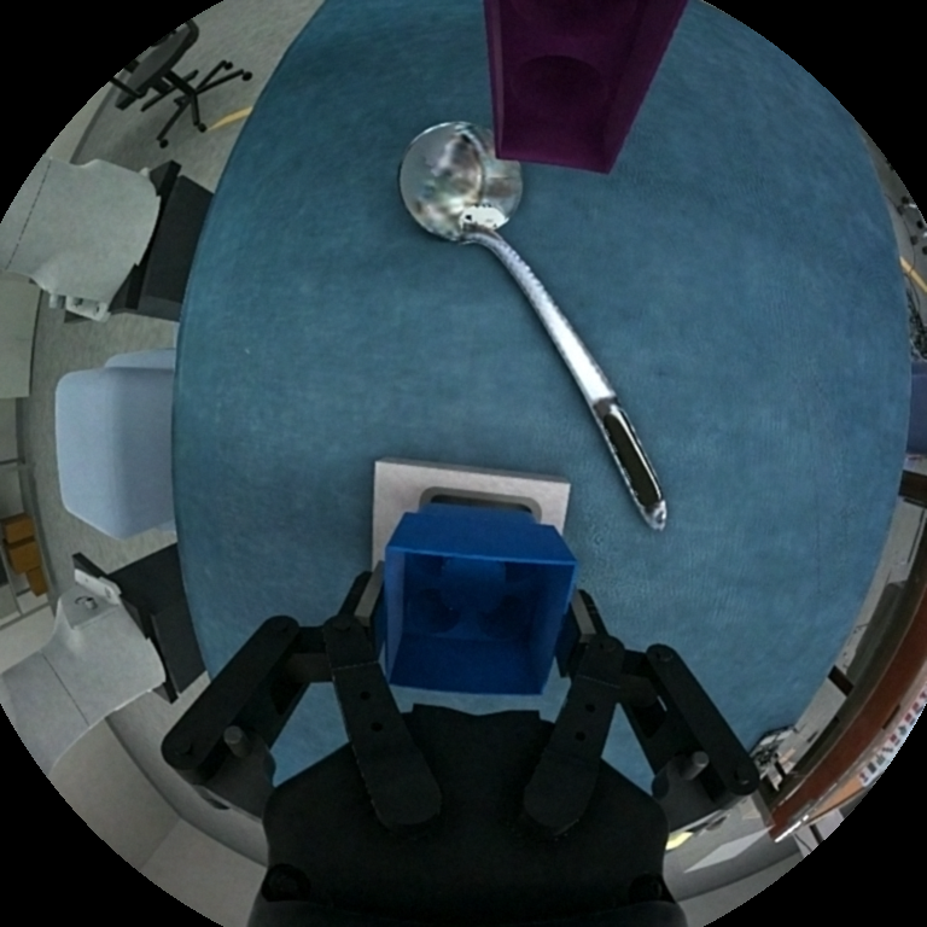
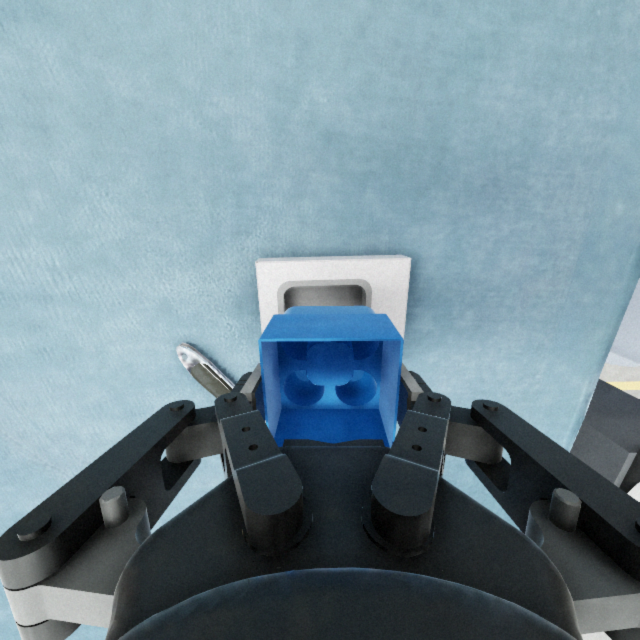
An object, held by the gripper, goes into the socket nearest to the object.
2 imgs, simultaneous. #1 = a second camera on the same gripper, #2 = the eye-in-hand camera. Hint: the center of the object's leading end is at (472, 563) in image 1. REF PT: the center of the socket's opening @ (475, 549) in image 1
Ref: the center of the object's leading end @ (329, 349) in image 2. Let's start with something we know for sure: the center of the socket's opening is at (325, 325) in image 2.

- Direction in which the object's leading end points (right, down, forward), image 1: [0.01, -0.18, 0.98]
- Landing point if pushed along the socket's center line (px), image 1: (477, 541)
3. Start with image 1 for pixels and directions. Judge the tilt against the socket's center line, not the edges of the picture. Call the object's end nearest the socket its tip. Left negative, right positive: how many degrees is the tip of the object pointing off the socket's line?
-6°
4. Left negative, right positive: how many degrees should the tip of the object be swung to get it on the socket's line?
6°
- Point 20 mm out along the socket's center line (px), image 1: (472, 564)
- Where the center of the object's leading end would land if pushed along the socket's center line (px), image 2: (325, 331)
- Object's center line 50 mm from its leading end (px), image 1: (473, 623)
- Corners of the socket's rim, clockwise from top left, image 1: (427, 492), (535, 505), (520, 600), (420, 587)
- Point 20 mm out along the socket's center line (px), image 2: (328, 335)
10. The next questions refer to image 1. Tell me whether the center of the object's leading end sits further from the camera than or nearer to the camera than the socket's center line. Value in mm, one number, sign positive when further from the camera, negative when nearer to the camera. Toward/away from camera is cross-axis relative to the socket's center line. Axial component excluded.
-5.3
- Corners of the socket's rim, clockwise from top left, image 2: (282, 286), (366, 284), (363, 359), (286, 363)
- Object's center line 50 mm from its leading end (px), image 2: (330, 392)
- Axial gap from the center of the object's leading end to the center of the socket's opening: 30.8 mm
